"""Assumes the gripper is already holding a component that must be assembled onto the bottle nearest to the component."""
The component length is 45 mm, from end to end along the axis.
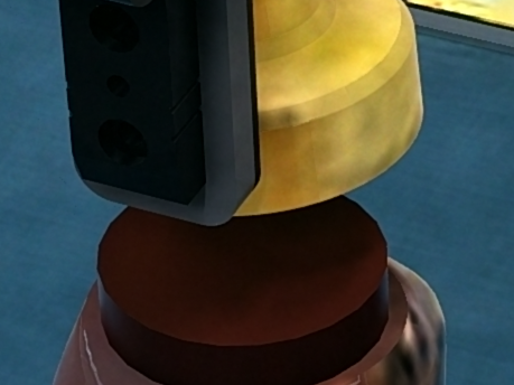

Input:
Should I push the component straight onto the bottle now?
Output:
No. Swing the component's top 3° to the right and 3° nearer to the camera, pivoting on its leading end. Move the component 2.7 mm to the left and 11.7 mm nearer to the camera. Then push it straight on.
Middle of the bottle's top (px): (241, 255)
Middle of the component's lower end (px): (257, 128)
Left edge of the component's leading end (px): (92, 142)
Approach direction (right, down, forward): [0.04, 0.78, 0.62]
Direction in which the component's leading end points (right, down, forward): [0.09, 0.81, 0.59]
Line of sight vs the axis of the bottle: 53°
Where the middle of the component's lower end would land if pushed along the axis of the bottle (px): (260, 199)
